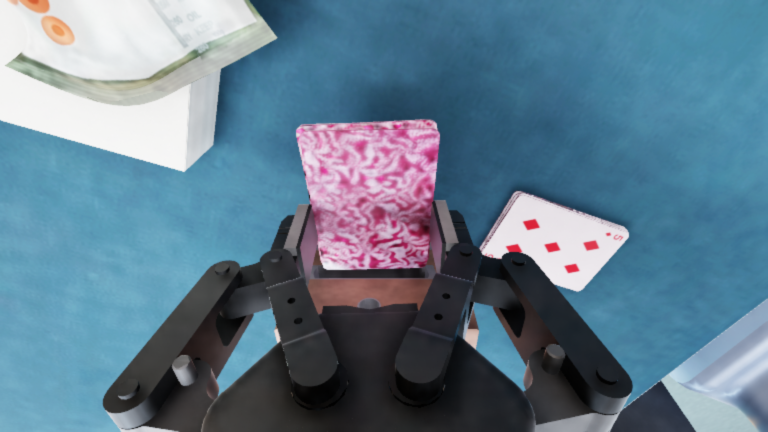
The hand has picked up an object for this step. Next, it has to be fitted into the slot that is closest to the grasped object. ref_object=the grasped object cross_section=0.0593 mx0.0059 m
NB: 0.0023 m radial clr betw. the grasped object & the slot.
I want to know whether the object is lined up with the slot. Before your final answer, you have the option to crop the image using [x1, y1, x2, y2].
[230, 70, 500, 340]
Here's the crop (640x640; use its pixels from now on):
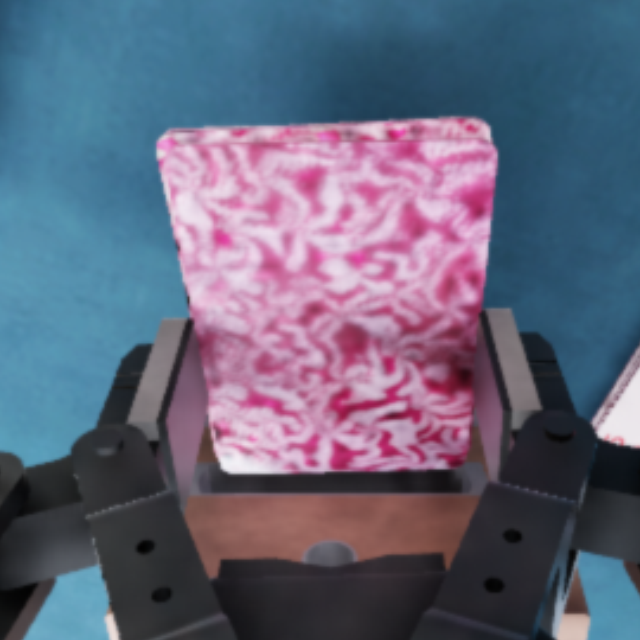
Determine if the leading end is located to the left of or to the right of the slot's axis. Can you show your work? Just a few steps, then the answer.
Leading end at (344, 462), slot at (334, 478)
Gap along the axis ≈ 1.9 mm
Pushed straight in, it lands at (344, 468)
Its miss has a component of 10.5 px right
Scale that way ≈ 4.23 px/mm
Offset = 10.5 / 4.23 = 2.5 mm
So: Right
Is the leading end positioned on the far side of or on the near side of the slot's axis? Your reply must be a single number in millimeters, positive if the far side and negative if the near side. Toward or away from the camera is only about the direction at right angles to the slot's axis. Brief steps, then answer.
Leading end at (344, 462), slot at (334, 478)
Gap along the axis ≈ 1.9 mm
Pushed straight in, it lands at (344, 468)
Its miss has a component of 9.8 px to the far side
Scale that way ≈ 2.75 px/mm
Offset = 9.8 / 2.75 = 3.6 mm
So: 3.6
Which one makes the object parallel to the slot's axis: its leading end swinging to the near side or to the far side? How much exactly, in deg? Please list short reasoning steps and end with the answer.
If it were straight, the object would be seen about 51° from end-on
It's seen about 40° from end-on
Its rear end leans 51 - 40 = 11° to the near side, so its leading end points to the far side
So: Near side, 11 degrees
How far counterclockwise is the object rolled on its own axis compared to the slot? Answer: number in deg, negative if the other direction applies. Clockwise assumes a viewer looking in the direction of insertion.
2
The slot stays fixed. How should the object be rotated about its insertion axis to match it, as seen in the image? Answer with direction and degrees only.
clockwise 2 degrees
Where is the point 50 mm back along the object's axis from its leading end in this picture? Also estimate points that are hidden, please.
(335, 301)
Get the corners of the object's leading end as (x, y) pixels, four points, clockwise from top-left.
(229, 456), (459, 449), (462, 468), (226, 475)
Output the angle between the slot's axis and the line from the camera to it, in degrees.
50 degrees
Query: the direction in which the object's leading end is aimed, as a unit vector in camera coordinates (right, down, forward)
[0.02, 0.73, 0.68]
